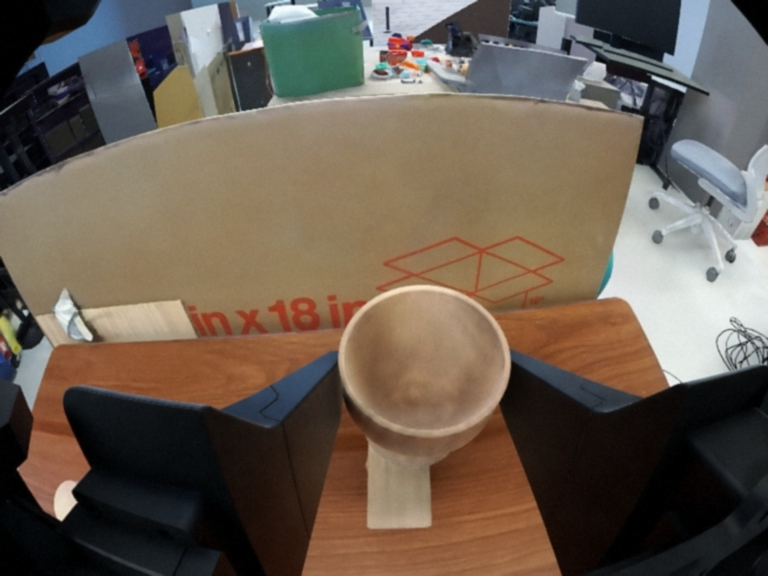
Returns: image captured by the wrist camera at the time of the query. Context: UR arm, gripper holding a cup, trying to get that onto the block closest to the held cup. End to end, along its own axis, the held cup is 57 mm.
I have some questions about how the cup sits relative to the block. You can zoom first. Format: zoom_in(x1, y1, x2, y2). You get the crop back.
zoom_in(310, 296, 590, 576)
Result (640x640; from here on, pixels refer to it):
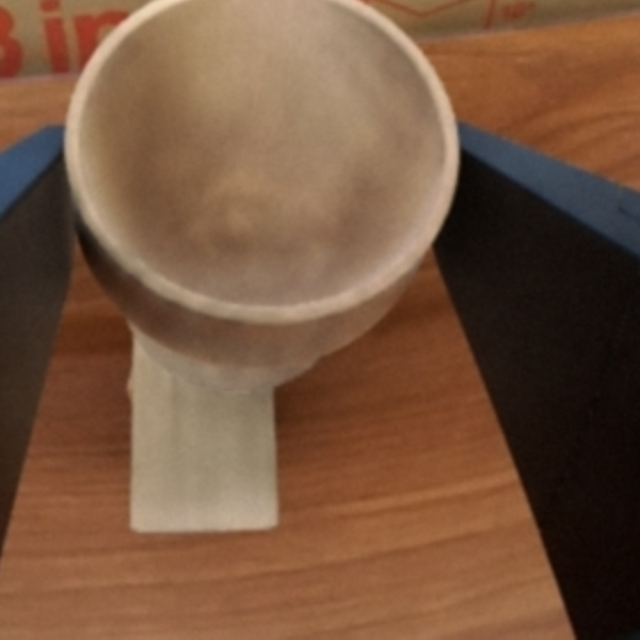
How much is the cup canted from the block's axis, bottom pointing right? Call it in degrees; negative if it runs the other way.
-1
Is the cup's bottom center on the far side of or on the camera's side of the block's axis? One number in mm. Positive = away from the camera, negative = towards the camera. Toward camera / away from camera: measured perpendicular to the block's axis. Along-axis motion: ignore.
-1
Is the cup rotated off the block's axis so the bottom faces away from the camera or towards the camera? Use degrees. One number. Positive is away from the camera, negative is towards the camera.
1
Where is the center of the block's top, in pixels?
[201, 322]
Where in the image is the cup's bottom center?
[236, 281]
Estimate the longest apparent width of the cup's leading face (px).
232
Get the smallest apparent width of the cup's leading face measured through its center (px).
215
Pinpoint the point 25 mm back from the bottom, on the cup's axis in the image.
[246, 230]
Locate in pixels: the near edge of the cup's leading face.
[227, 393]
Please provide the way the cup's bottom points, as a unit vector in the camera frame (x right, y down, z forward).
[0.02, 0.63, 0.78]
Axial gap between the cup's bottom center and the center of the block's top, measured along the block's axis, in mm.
32 mm
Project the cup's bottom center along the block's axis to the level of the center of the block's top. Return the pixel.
[230, 328]
